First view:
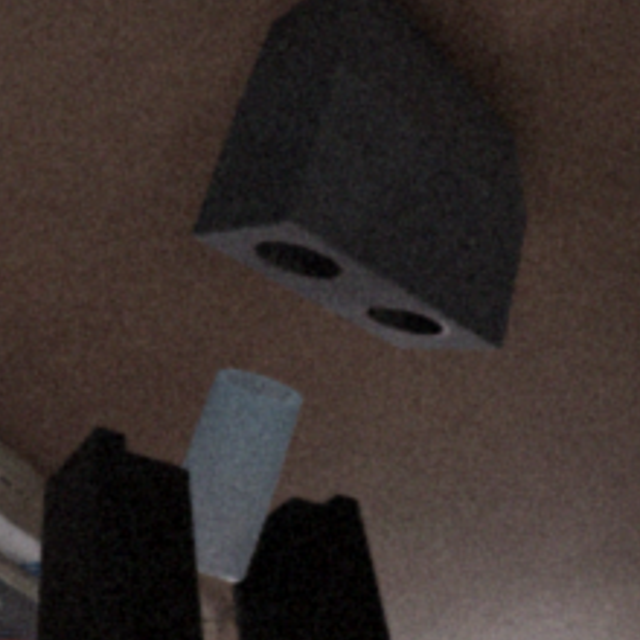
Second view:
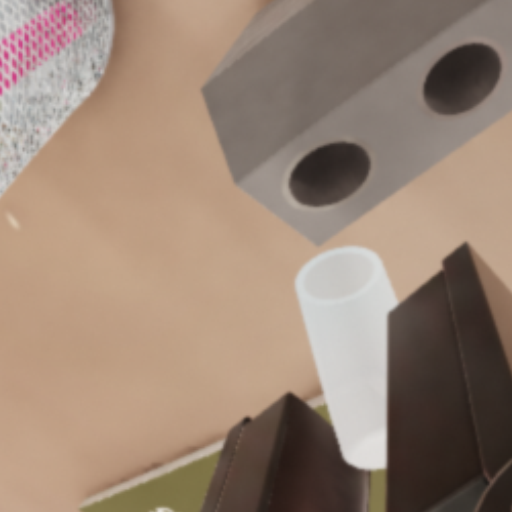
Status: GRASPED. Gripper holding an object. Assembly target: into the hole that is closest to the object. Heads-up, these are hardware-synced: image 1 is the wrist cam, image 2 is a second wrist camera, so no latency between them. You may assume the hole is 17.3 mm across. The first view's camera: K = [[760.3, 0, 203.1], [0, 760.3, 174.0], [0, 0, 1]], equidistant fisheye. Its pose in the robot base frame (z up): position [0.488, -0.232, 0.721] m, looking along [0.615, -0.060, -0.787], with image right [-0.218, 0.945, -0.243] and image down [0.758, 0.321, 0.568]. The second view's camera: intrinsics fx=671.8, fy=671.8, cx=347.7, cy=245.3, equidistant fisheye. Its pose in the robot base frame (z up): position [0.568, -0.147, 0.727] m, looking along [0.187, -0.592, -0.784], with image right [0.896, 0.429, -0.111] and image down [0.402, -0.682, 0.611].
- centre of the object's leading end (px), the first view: (259, 387)
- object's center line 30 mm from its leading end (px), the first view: (201, 554)
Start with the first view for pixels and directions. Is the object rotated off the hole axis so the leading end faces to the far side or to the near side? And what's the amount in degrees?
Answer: far side, 6.1°
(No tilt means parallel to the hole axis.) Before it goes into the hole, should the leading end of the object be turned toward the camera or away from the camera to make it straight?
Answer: toward
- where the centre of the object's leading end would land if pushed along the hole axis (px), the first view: (303, 247)
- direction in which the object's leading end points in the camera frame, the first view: [0.33, -0.82, 0.46]
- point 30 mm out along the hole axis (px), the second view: (389, 290)
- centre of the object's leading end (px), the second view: (339, 277)
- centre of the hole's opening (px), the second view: (330, 175)
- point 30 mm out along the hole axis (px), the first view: (250, 411)
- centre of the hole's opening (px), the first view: (298, 260)
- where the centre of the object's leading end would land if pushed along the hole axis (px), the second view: (291, 174)
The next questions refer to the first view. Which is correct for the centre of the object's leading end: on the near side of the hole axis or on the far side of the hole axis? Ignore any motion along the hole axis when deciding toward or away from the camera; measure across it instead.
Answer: near side
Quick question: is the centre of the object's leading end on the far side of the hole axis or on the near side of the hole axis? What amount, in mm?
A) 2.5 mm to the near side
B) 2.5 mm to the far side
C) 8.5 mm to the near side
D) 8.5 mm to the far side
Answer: C
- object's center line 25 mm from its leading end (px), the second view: (381, 403)
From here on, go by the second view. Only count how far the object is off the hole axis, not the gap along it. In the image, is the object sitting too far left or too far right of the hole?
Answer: Left
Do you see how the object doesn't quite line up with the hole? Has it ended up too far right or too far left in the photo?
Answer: It's ended up too far left.
